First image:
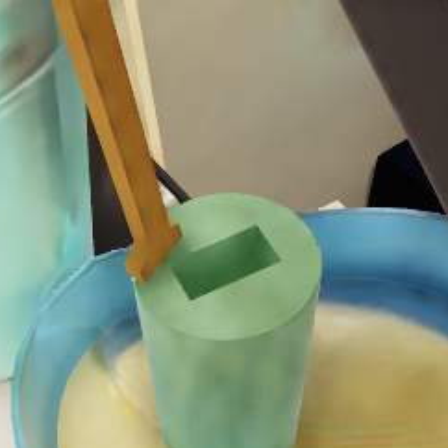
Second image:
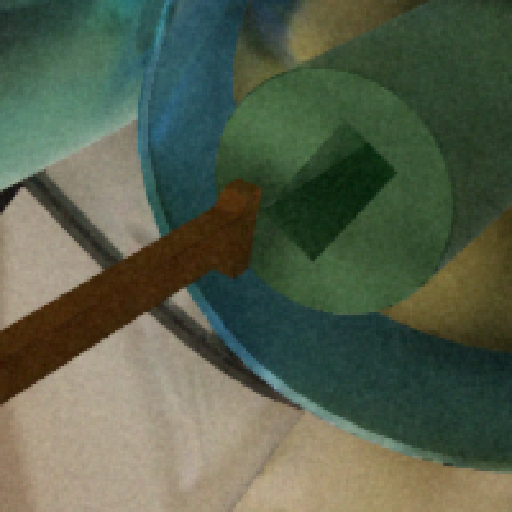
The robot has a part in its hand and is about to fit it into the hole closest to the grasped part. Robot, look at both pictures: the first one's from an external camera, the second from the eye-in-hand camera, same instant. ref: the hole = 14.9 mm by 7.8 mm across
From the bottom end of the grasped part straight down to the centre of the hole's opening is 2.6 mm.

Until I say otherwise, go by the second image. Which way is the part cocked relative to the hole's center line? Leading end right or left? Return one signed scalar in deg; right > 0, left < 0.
4.8
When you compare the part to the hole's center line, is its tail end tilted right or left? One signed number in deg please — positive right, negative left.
-4.8
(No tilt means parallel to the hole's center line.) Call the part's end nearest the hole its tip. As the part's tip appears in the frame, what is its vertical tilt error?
Tip tilted up
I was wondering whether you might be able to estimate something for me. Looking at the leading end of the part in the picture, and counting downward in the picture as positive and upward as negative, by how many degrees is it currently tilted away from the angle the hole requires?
-3.1°
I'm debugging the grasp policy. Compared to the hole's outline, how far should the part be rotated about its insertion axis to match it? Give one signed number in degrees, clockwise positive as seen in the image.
29.0°
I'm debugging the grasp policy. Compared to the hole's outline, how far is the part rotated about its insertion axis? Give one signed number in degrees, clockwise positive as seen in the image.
-29.0°
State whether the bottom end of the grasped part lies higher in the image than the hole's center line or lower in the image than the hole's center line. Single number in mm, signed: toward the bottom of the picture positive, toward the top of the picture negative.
4.3
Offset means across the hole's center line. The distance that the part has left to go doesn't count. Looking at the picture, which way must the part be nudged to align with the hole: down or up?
Up
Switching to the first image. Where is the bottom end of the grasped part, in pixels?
[156, 256]
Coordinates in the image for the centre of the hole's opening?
[223, 262]
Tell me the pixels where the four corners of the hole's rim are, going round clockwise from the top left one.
[166, 263], [256, 224], [283, 260], [190, 301]
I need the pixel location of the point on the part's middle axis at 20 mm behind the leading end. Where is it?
[128, 167]
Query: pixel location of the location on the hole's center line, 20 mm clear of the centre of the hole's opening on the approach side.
[222, 171]
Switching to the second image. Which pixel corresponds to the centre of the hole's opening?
[329, 191]
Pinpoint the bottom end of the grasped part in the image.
[243, 223]
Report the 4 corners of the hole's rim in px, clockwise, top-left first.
[345, 119], [398, 171], [312, 262], [262, 211]
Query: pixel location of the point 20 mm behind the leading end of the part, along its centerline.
[149, 281]
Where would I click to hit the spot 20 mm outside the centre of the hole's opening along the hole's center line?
[257, 240]
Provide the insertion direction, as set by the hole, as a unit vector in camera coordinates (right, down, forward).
[0.51, -0.12, 0.85]
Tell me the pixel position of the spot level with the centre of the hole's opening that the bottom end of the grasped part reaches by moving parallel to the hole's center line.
[252, 217]
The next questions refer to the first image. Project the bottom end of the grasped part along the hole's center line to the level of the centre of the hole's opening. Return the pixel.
[157, 266]
